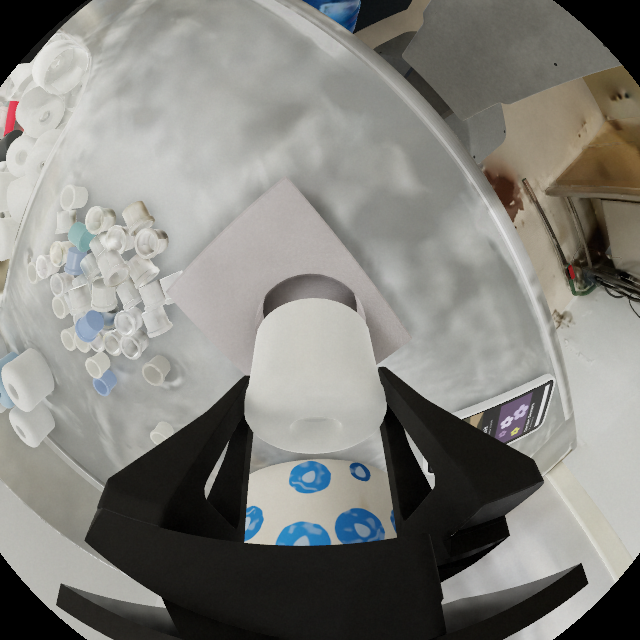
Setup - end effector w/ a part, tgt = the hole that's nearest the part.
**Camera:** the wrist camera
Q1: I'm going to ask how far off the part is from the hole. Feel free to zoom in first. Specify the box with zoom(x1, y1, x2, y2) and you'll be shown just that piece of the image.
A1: zoom(190, 230, 420, 460)
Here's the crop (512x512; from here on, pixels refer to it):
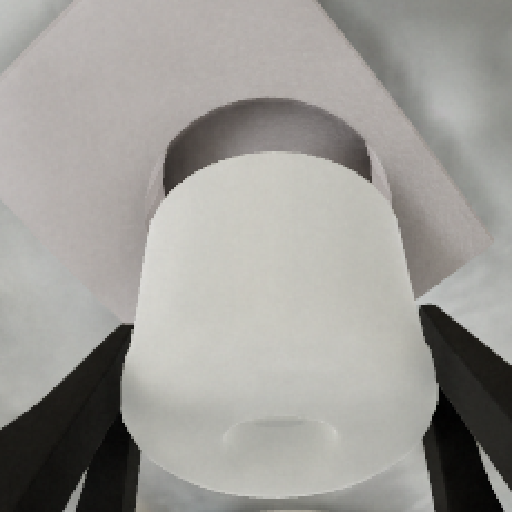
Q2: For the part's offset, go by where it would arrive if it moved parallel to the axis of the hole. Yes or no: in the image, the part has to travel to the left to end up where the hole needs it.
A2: Yes
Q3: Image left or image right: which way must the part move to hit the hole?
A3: Image left
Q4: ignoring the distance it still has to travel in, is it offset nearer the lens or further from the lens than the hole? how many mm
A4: further from the lens, 5 mm
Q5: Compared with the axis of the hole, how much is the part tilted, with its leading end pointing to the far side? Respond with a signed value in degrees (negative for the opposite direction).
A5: -18
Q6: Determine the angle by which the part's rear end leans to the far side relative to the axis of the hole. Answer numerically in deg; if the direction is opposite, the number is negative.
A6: 18
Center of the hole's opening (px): [268, 221]
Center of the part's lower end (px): [274, 257]
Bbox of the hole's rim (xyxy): [144, 96, 392, 327]
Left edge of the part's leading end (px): [148, 260]
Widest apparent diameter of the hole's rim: 247 px
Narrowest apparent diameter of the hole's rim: 229 px
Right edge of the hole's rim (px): [392, 215]
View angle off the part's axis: 44°
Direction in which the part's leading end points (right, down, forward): [-0.04, -0.63, 0.78]
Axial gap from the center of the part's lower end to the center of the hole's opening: 10 mm
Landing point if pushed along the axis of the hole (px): [273, 239]
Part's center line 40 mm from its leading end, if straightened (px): [279, 360]
